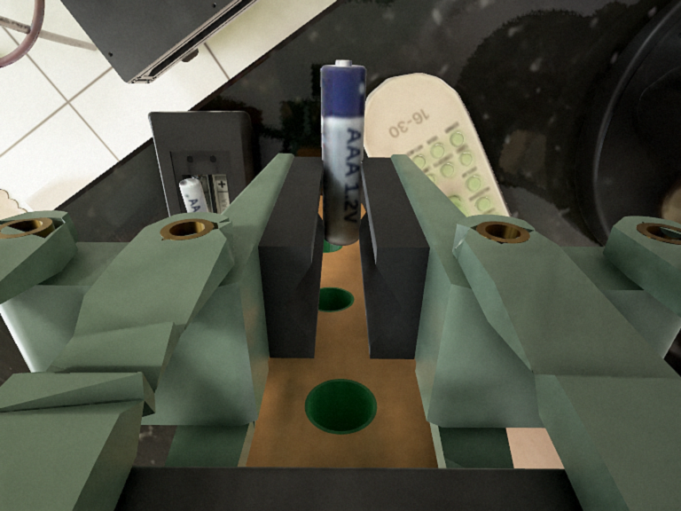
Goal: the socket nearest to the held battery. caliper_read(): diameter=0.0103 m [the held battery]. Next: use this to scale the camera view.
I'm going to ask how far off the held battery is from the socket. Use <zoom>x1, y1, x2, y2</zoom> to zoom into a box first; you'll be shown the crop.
<zoom>160, 40, 470, 350</zoom>
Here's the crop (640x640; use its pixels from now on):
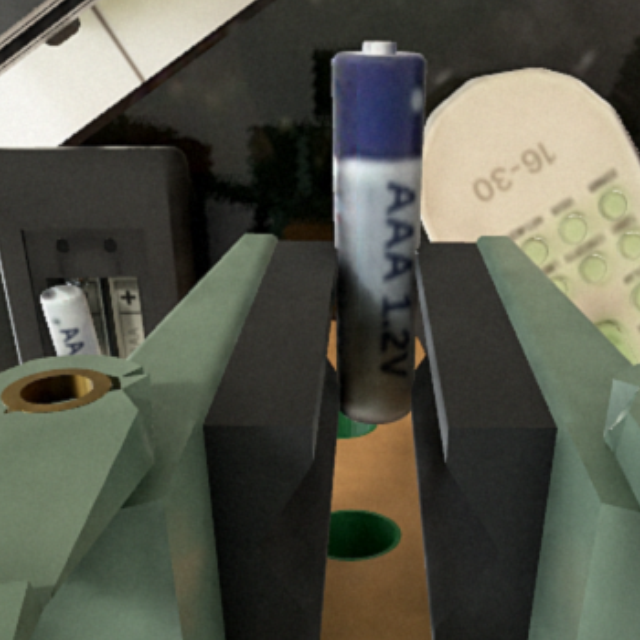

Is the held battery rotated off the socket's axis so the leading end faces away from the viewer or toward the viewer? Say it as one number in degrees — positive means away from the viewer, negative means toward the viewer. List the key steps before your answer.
If it were straight, the held battery would be seen about 68° from end-on
It's seen about 63° from end-on
Its rear end leans 68 - 63 = 5° toward the viewer, so its leading end points away from the viewer
=> 5

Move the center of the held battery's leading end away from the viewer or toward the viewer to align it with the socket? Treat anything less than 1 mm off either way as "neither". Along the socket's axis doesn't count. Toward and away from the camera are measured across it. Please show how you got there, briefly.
Leading end at (375, 410), socket at (351, 533)
Gap along the axis ≈ 19.1 mm
Pushed straight in, it lands at (373, 532)
Its miss has a component of 1.4 px away from the viewer
Scale that way ≈ 3.54 px/mm
Offset = 1.4 / 3.54 = 0.4 mm
=> neither

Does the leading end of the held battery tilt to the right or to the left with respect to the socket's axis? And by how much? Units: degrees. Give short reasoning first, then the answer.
Leading end at (375, 410)
30 mm back along its center line: (378, 181)
If it were straight, that would be at (377, 177)
The difference has a component of 0.5 px to the right
At about 8.45 px/mm, that's 0.5 / 8.45 = 0.1 mm
Its rear end leans asin(0.1 / 30) = 0° that way
=> 0°

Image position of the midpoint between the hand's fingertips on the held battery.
(376, 329)

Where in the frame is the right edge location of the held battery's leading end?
(413, 410)

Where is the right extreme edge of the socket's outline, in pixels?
(396, 533)

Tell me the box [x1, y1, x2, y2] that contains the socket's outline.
[305, 511, 396, 558]

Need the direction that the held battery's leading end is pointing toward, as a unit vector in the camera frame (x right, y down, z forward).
[-0.01, 0.87, 0.49]

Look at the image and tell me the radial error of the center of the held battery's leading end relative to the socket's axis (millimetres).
3.3 mm
